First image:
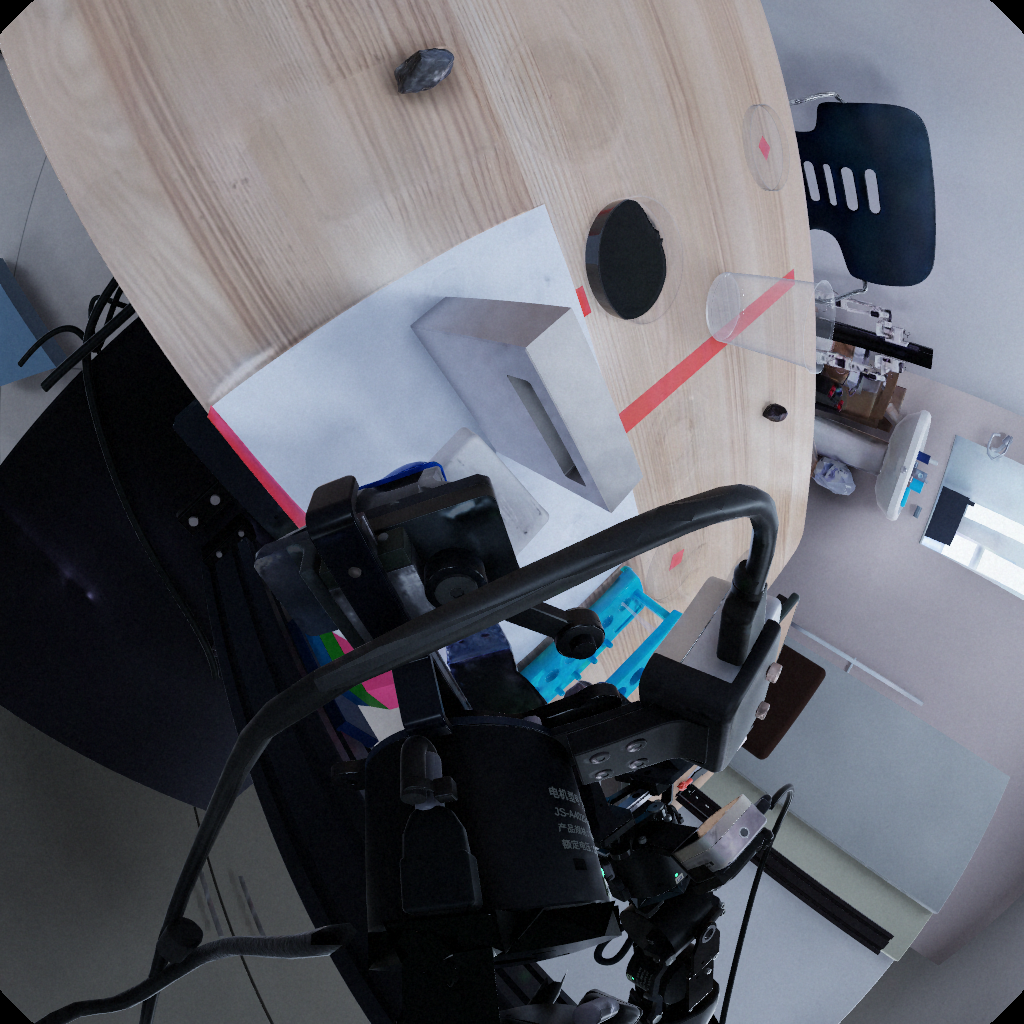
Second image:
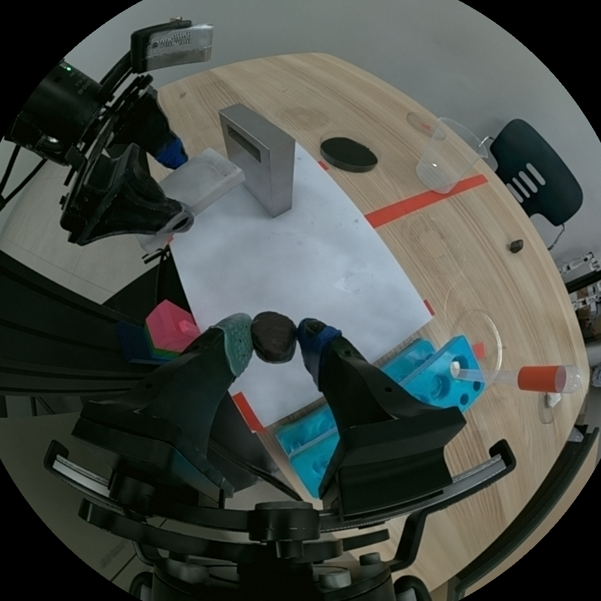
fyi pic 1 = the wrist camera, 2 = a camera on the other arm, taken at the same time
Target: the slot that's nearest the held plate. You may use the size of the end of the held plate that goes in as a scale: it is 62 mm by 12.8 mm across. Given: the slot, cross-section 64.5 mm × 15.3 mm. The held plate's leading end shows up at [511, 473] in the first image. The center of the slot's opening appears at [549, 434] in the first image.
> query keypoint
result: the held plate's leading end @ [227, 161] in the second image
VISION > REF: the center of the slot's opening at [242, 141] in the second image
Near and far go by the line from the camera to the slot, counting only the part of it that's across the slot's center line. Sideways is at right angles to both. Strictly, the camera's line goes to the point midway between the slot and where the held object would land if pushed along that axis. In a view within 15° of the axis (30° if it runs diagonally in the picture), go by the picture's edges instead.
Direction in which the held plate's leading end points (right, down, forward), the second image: [0.74, -0.65, 0.17]
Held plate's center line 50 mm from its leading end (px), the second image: [181, 193]
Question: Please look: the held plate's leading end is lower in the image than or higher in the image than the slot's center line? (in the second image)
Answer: Lower
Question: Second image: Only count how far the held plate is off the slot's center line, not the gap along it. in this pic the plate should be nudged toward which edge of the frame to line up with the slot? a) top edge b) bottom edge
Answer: a
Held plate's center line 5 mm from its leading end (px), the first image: [503, 481]
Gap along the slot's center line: 21.1 mm
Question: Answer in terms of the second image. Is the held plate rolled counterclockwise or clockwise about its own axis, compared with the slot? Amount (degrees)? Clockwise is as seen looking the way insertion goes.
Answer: Counterclockwise, 4 degrees
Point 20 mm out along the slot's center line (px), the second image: [223, 150]
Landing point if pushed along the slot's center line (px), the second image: [247, 152]
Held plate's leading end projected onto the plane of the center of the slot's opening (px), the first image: [543, 440]
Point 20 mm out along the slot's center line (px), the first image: [517, 467]
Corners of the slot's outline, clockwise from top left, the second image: [226, 123], [260, 150], [261, 163], [228, 135]
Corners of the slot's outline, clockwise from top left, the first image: [505, 374], [529, 381], [587, 487], [565, 476]
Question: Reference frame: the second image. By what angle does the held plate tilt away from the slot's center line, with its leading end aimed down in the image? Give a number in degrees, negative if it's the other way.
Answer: -6
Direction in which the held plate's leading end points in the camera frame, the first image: [0.68, -0.73, 0.07]
